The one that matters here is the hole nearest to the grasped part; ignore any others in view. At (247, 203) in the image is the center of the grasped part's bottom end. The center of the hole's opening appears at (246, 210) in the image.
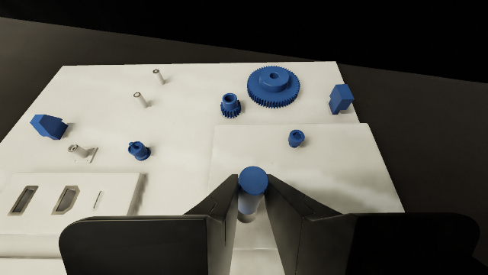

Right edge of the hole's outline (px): (257, 210)
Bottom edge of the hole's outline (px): (246, 223)
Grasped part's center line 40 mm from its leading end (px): (252, 185)
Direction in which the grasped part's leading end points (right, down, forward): [-0.05, 0.56, 0.83]
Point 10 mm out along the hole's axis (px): (245, 208)
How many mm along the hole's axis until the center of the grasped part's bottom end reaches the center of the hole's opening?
Can't tell exactly when looking along the axis: roughly 0 to 11 mm. A look from the side would settle it.
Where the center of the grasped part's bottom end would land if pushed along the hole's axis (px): (247, 204)
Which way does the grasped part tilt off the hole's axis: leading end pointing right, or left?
Left
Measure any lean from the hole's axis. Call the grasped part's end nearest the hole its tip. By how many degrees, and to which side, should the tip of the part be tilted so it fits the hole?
5° to the right
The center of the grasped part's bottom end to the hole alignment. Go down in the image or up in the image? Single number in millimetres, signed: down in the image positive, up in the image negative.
4.4
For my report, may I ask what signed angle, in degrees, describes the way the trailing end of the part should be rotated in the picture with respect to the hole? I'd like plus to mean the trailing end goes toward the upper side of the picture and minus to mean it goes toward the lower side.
-3°
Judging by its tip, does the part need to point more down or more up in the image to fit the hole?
up
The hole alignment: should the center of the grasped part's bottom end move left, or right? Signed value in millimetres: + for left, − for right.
1.1
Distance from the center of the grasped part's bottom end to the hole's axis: 4.5 mm
